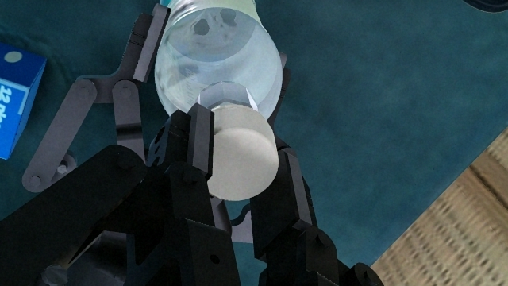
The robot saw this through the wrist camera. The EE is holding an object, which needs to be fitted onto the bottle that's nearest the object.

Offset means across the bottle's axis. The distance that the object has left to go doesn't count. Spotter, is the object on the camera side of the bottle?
No
